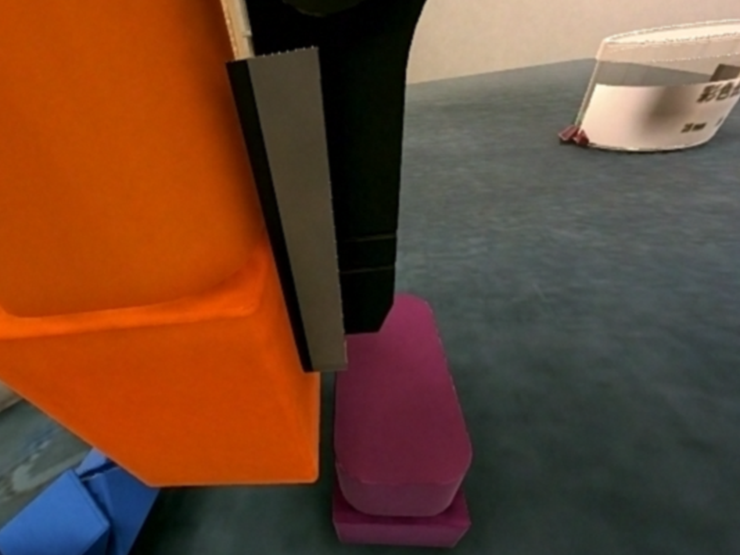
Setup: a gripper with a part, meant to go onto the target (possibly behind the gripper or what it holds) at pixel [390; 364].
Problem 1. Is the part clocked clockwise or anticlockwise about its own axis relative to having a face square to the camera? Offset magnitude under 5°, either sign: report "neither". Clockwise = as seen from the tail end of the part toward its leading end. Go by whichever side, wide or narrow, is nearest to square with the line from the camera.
Clockwise

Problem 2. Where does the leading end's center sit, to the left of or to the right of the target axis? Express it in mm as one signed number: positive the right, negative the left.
-32
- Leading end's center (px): (258,352)
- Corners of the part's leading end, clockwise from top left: (226,284), (322,274), (318,482), (145,489)
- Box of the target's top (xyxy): [328, 291, 486, 487]
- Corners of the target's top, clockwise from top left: (337,297), (427,291), (486,487), (328,484)
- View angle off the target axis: 41°
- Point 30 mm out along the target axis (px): (395,259)
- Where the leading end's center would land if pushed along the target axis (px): (267,375)
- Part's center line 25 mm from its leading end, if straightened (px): (222,261)
